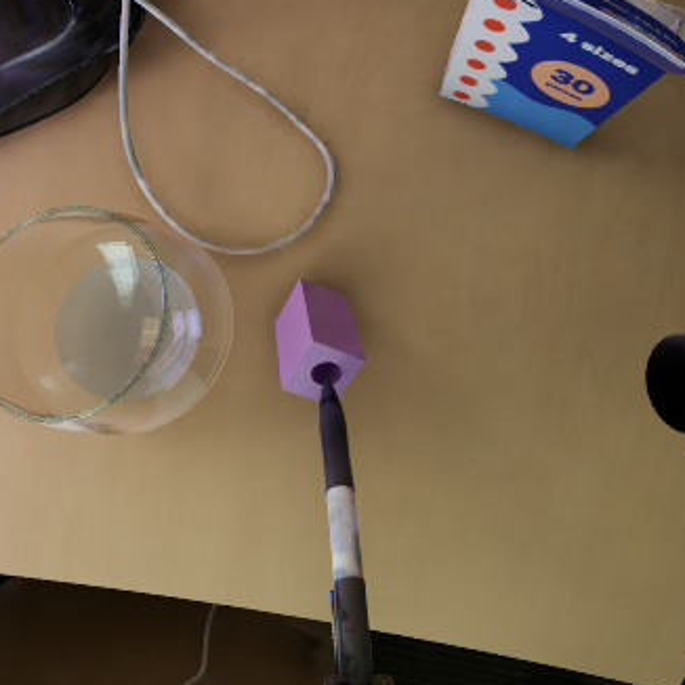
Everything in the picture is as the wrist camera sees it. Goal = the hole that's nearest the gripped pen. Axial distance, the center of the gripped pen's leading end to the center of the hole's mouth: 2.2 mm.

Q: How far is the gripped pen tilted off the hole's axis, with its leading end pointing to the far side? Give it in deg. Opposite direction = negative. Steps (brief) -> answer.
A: If it were straight, the gripped pen would be seen about 38° from end-on
It's seen about 49° from end-on
Its rear end leans 49 - 38 = 11° to the far side, so its leading end points to the near side
=> -11
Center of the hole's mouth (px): (326, 373)
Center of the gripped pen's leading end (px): (326, 378)
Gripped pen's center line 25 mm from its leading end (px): (333, 430)
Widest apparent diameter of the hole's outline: 31 px
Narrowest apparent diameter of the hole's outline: 23 px
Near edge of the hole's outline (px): (324, 362)
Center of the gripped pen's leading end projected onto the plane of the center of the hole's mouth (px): (325, 374)
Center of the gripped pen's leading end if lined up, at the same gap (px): (327, 377)
